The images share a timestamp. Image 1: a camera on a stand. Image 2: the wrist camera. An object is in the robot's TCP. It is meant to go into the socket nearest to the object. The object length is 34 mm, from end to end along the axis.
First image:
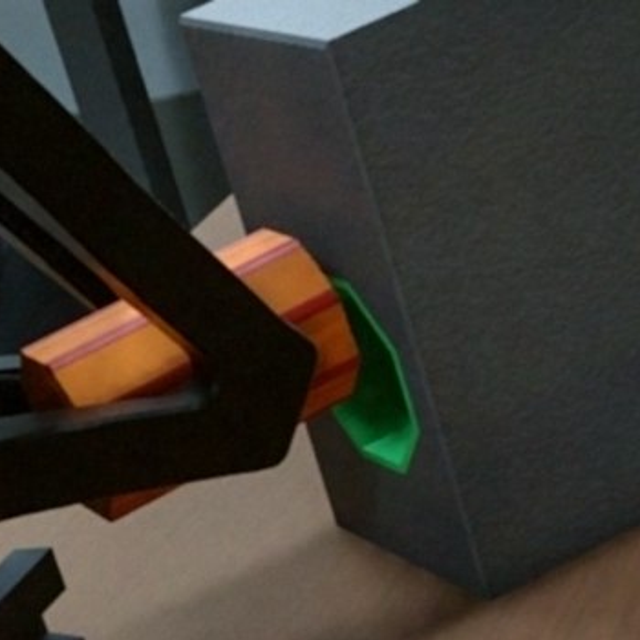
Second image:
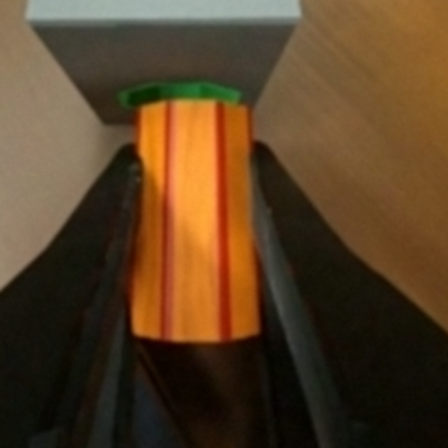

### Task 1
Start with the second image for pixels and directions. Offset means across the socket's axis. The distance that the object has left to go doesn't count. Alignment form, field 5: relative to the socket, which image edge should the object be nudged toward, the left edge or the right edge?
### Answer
Left edge
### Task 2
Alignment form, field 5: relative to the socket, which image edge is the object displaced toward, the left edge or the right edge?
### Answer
Right edge
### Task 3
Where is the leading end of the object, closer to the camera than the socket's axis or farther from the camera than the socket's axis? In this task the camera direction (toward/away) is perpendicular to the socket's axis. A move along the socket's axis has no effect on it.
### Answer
Closer
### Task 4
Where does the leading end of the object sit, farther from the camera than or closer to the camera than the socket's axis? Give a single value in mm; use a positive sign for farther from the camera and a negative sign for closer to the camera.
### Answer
-11
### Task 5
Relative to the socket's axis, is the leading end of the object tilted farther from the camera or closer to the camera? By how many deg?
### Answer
Closer, 2°
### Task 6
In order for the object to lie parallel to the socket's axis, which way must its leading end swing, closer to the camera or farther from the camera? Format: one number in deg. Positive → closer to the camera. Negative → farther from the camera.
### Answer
-2
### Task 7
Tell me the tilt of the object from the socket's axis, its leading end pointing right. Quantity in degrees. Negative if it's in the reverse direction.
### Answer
1
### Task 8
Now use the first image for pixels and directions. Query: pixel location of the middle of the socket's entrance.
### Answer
[355, 371]
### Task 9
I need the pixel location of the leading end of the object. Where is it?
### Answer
[309, 312]
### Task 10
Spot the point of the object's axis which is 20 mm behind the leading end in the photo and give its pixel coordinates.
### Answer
[167, 385]
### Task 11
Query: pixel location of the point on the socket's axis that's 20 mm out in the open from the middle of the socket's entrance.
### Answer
[215, 438]
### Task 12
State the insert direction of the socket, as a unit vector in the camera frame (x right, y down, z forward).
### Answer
[0.86, -0.42, 0.28]
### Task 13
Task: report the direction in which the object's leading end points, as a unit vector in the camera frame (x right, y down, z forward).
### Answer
[0.86, -0.45, 0.25]
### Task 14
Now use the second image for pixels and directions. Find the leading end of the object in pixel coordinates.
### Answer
[194, 111]
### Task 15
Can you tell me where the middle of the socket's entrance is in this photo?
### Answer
[179, 99]
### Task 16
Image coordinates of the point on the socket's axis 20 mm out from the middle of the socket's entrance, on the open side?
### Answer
[179, 201]
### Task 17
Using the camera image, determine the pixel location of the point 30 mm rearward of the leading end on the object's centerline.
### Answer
[194, 297]
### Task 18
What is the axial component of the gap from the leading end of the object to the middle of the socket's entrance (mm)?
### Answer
5 mm
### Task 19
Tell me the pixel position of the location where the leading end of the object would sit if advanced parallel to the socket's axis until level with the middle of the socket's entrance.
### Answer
[193, 86]
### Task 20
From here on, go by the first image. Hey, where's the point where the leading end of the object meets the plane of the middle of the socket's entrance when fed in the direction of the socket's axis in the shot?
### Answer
[343, 296]
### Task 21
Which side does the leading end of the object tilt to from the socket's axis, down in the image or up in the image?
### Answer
Up
